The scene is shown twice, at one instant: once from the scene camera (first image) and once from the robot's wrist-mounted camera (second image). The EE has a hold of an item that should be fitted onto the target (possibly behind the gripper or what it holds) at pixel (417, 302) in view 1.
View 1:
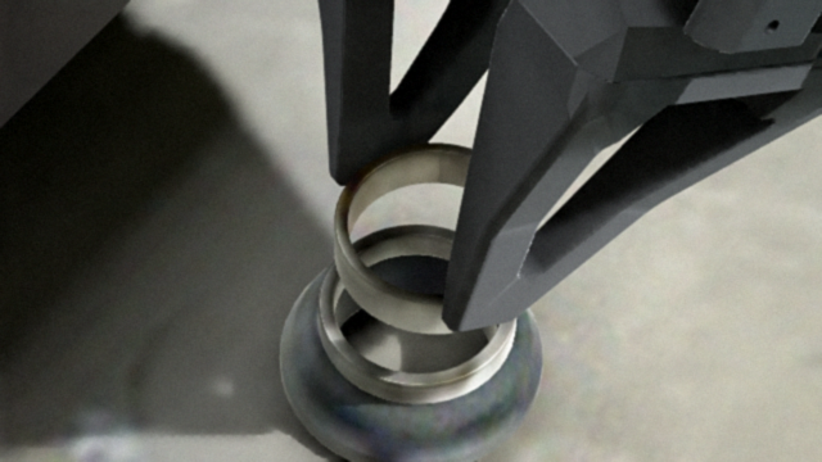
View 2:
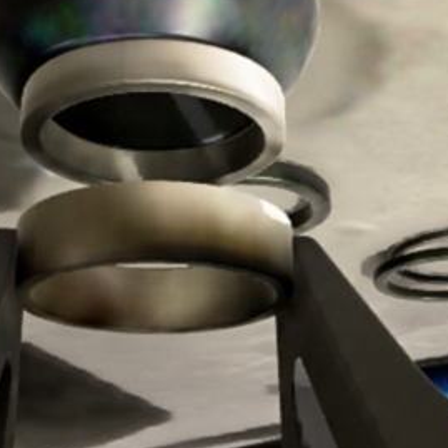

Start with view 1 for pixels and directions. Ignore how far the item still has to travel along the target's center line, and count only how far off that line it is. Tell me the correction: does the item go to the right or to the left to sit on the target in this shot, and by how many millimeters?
To the left, 2 millimeters

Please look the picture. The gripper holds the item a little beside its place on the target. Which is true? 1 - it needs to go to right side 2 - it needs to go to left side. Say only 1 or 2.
2

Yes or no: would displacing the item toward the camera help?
Yes
